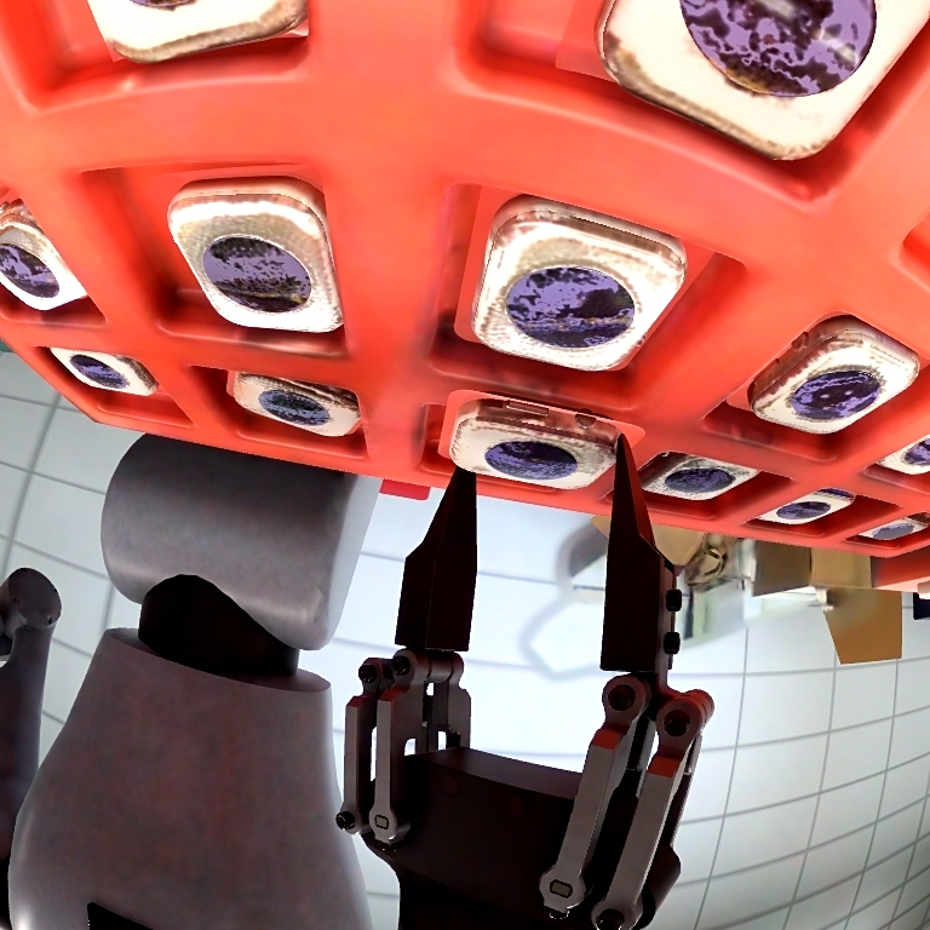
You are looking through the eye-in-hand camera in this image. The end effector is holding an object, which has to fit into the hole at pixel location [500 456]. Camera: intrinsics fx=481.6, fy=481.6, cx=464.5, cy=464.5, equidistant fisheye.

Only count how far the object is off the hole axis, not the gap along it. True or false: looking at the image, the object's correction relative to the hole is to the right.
False
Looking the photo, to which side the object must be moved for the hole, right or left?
Left
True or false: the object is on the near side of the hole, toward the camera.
True
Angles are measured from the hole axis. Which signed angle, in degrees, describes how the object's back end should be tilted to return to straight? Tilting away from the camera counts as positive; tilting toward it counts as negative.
+2°
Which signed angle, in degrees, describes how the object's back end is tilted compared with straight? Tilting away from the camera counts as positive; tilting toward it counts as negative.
-2°
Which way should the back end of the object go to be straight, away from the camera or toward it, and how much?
Away from the camera, 2 degrees.
